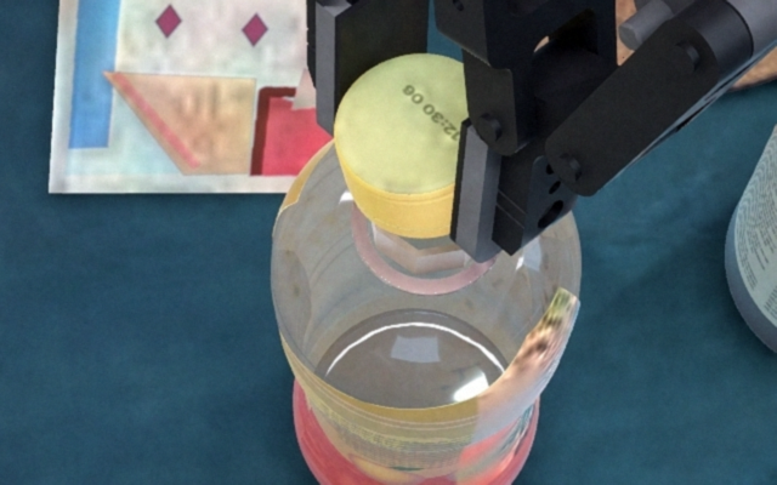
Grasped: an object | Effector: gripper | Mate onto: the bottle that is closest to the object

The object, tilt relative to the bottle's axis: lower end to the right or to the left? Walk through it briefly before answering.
Lower end at (427,166)
10 mm back along its center line: (420,140)
If it were straight, that would be at (428,150)
The difference has a component of 9.0 px to the left
At about 5.49 px/mm, that's 9.0 / 5.49 = 1.6 mm
Its tail end leans asin(1.6 / 10) = 9° that way, so its lower end points to the right
Answer: right
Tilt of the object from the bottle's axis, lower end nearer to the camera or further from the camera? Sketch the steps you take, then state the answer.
Lower end at (427,166)
10 mm back along its center line: (420,140)
If it were straight, that would be at (428,150)
The difference has a component of 9.4 px further from the camera
At about 5.22 px/mm, that's 9.4 / 5.22 = 1.8 mm
Its tail end leans asin(1.8 / 10) = 10° that way, so its lower end points nearer to the camera
Answer: nearer
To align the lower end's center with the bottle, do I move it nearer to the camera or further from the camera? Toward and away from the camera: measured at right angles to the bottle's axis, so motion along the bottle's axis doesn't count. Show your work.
Lower end at (427,166), bottle at (431,196)
Gap along the axis ≈ 24.2 mm
Pushed straight on, it lands at (425,204)
Its miss has a component of 7.9 px nearer to the camera
Scale that way ≈ 4.91 px/mm
Offset = 7.9 / 4.91 = 1.6 mm
Answer: further
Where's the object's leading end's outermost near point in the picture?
(420,239)
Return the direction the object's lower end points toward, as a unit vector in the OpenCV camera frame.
[0.15, 0.45, 0.88]
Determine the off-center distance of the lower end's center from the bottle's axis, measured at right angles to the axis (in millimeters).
1.9
